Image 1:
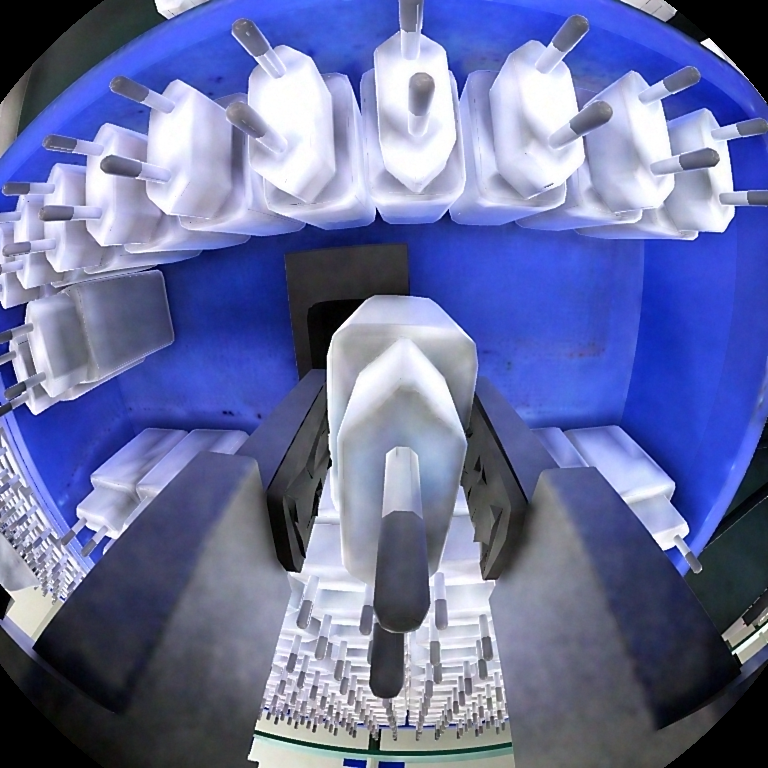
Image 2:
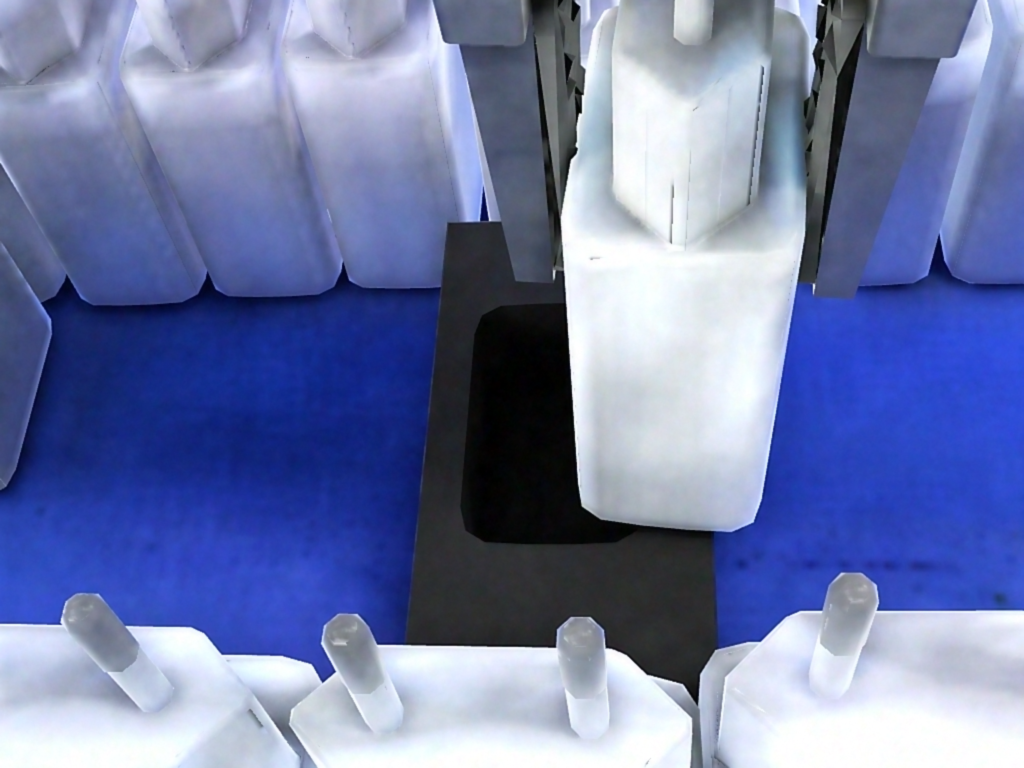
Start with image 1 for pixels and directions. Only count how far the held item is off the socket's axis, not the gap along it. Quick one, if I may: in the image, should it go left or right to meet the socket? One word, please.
left
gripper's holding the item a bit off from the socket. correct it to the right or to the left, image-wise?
to the left
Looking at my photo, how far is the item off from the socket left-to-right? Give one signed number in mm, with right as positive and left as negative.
+16 mm
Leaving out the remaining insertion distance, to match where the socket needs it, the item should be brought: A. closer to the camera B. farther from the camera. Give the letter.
B
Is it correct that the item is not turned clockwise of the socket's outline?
No
